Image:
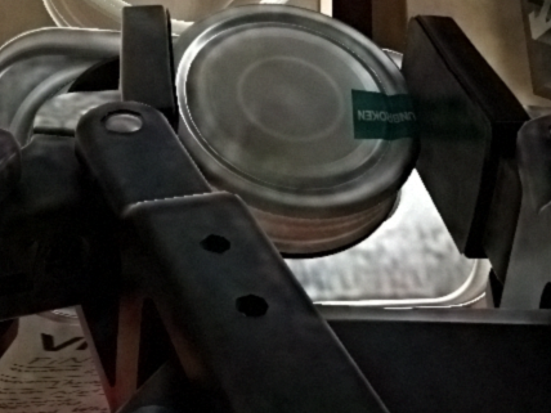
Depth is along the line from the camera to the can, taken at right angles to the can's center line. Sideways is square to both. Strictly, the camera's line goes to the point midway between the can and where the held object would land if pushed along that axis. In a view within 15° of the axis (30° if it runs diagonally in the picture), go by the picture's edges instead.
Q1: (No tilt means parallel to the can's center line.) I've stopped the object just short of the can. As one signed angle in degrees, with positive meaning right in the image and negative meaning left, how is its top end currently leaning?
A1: -16°
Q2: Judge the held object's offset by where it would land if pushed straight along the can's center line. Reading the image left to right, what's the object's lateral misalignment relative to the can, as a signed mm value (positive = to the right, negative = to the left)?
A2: +16 mm
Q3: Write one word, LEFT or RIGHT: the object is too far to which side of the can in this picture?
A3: RIGHT
